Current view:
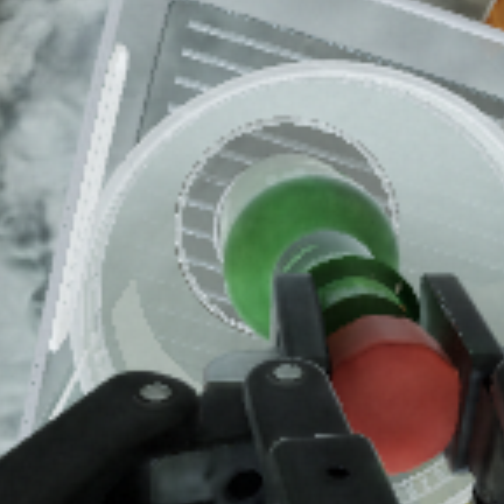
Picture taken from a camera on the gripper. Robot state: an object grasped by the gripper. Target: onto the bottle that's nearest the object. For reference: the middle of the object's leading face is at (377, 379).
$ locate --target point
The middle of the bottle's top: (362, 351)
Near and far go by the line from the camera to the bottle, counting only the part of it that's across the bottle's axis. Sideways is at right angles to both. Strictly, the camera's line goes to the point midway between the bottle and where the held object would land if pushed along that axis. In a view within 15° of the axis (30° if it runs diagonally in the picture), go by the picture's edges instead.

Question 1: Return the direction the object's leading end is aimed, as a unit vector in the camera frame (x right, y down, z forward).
[-0.04, -0.13, 0.99]

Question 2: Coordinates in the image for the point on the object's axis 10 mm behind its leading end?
(388, 400)

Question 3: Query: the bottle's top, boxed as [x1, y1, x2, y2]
[304, 294, 419, 406]

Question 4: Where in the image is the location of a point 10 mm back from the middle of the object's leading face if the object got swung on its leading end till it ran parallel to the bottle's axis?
(387, 398)

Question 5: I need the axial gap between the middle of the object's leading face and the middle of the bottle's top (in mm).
2

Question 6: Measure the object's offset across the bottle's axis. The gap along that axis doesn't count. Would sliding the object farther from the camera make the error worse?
Yes

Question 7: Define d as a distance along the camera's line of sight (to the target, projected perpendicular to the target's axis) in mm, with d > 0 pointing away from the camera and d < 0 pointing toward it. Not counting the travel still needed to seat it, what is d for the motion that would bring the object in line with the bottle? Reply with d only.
-5

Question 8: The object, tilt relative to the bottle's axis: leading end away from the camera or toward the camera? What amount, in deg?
3° toward

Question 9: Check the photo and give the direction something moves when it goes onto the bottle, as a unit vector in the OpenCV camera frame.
[-0.02, -0.08, 1.00]

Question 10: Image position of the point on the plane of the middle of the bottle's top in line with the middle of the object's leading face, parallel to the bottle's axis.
(375, 375)

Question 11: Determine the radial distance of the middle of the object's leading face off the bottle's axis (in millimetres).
5
